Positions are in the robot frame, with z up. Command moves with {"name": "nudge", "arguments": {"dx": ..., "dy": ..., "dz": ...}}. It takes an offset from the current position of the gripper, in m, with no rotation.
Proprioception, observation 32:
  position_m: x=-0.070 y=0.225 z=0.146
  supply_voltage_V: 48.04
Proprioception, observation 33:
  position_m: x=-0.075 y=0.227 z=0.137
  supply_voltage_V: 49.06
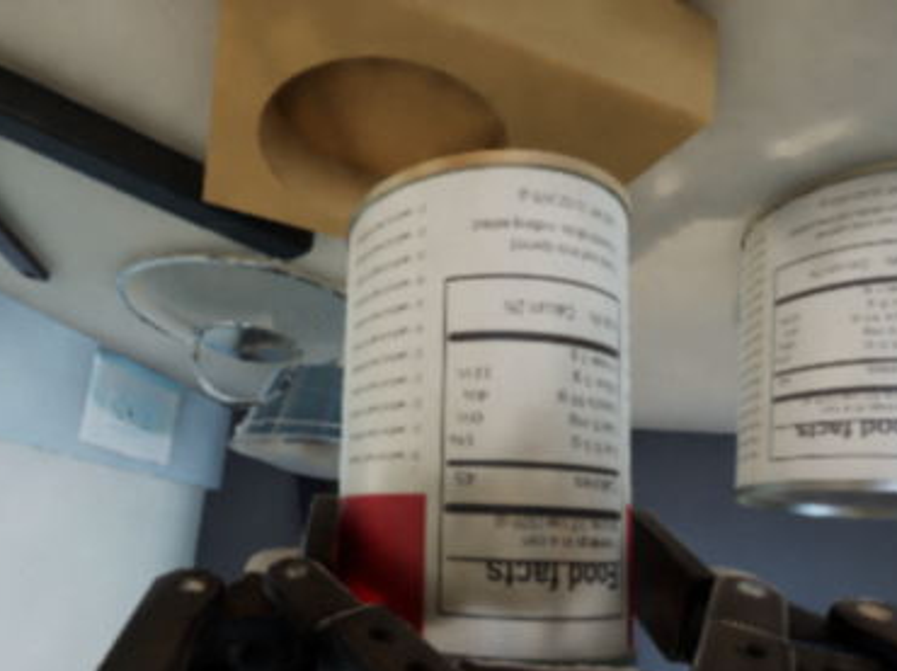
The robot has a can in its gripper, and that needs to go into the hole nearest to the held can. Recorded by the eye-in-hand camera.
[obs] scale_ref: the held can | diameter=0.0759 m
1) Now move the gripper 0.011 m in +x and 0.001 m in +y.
{"name": "nudge", "arguments": {"dx": 0.011, "dy": 0.001, "dz": 0.000}}
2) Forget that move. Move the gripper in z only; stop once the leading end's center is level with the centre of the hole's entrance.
{"name": "nudge", "arguments": {"dx": 0.000, "dy": 0.000, "dz": -0.029}}
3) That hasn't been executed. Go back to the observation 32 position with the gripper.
{"name": "nudge", "arguments": {"dx": 0.005, "dy": -0.002, "dz": 0.009}}
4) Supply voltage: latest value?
49.06 V
